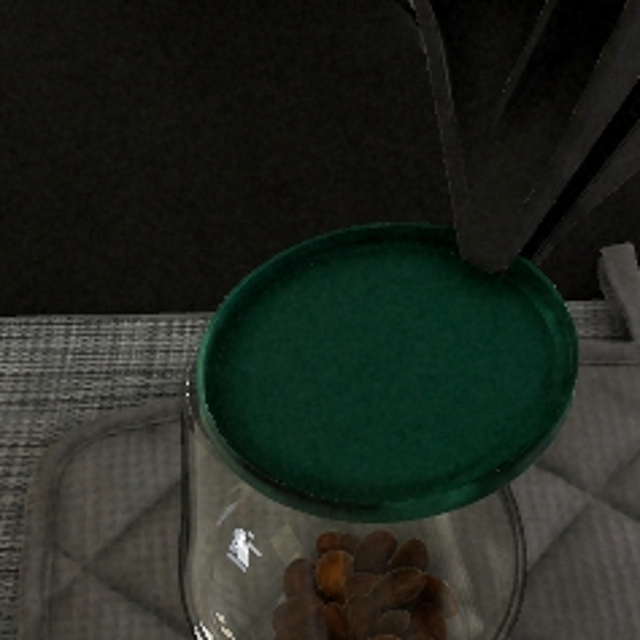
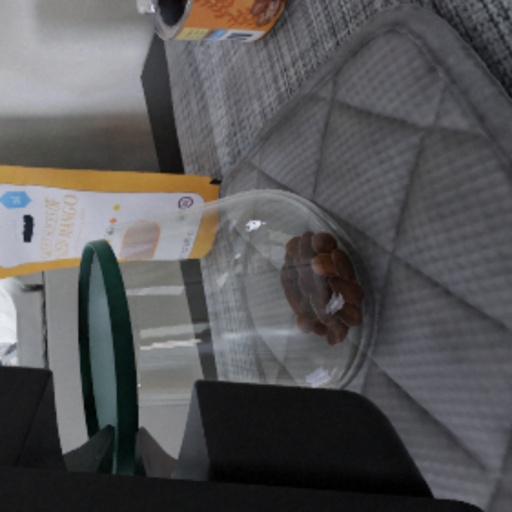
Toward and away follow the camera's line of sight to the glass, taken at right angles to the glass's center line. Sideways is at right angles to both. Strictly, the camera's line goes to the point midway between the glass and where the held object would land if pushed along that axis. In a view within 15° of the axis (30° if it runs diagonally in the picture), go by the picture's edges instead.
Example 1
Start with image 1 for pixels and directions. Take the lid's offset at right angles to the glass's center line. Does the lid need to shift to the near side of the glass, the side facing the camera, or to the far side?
far

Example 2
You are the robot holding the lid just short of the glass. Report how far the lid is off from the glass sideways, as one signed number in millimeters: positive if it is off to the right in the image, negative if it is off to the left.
+14.6 mm

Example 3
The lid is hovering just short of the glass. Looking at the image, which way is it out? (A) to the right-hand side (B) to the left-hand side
A

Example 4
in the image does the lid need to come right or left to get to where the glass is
left
